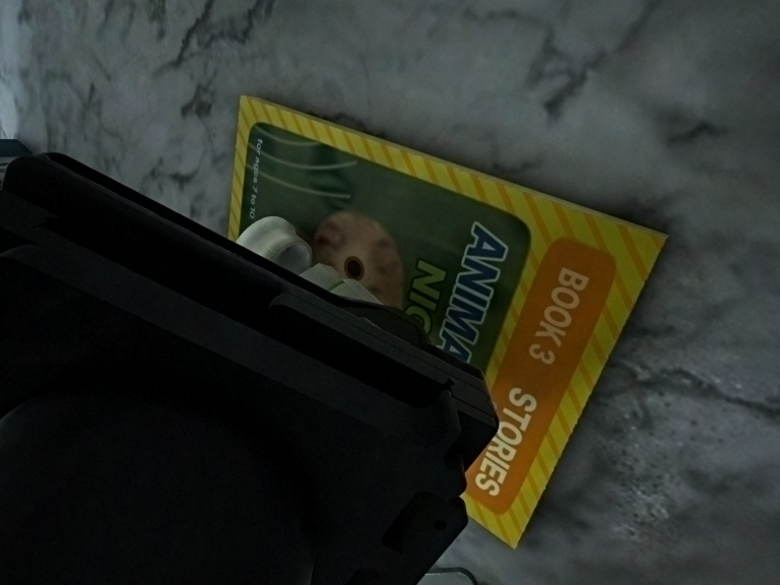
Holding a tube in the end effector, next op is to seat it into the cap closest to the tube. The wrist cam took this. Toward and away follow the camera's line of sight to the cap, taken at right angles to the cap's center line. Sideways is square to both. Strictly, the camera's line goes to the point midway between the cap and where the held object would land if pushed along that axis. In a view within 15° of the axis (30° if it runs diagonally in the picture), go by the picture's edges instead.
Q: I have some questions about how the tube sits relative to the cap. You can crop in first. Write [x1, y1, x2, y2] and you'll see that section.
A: [230, 230, 350, 350]
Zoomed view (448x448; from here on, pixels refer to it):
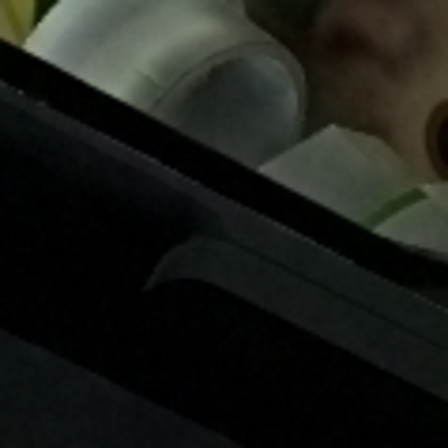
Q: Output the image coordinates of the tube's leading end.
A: [298, 213]
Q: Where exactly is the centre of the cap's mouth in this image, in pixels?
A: [214, 151]
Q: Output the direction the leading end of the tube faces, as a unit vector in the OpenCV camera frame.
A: [-0.69, -0.60, 0.40]
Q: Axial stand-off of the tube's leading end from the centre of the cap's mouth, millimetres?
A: 16.4 mm
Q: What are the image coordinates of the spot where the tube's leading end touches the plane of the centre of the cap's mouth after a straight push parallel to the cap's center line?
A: [197, 136]
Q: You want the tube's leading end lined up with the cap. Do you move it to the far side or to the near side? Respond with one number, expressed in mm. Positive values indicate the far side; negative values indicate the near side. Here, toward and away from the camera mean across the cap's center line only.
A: 4.5
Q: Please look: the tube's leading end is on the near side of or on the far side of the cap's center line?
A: Near side
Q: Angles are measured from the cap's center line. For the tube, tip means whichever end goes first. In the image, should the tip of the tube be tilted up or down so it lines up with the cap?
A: down
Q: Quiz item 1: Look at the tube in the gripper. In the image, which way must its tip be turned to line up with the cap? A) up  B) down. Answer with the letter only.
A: B
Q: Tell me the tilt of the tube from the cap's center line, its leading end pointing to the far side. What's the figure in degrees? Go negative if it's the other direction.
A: 1
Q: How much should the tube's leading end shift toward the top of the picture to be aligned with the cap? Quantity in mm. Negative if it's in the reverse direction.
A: -0.2
